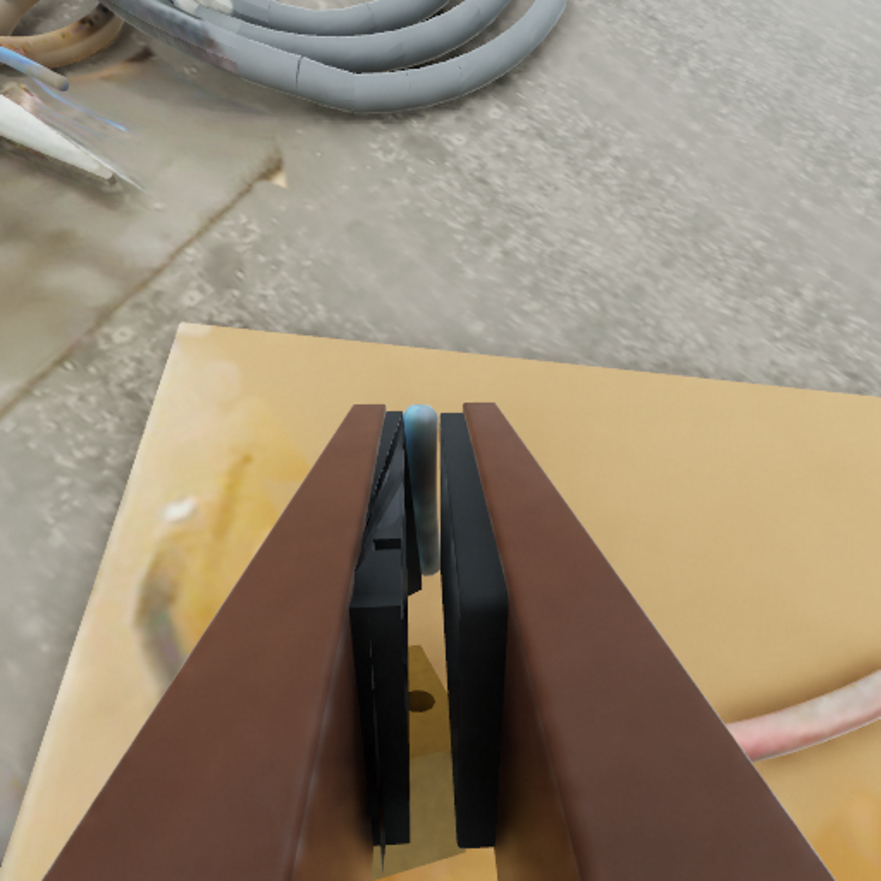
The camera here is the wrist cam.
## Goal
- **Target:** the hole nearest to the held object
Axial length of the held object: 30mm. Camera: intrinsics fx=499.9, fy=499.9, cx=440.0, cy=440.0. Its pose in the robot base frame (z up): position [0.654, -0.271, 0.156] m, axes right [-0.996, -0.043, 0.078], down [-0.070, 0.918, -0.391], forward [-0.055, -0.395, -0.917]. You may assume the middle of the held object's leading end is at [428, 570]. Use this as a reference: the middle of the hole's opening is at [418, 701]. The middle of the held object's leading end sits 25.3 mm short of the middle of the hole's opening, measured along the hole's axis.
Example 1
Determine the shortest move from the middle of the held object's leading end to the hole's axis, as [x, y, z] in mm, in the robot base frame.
[-0.1, -1.0, -1.5]
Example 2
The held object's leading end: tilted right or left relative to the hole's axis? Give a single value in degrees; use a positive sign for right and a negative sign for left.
5.4
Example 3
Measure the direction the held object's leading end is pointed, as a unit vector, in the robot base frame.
[-0.11, 0.57, -0.82]
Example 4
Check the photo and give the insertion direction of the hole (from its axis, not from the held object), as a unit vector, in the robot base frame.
[0.00, 0.84, -0.55]
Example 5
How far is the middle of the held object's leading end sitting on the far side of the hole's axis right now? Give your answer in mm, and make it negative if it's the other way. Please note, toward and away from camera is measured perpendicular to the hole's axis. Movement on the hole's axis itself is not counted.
-1.8
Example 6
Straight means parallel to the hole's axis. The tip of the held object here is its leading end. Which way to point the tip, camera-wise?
Toward the camera.
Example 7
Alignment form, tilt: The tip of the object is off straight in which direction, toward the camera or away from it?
The tip is off straight by 22.4° away from the camera.
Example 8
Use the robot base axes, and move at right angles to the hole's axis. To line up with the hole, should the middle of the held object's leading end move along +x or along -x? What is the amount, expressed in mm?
0.1 mm -x
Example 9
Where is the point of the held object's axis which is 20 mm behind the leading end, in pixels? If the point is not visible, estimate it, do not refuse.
[423, 470]
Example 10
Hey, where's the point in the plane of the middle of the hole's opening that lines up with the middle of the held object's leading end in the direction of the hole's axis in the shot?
[417, 708]
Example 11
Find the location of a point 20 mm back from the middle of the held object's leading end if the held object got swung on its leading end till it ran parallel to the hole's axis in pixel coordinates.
[437, 450]
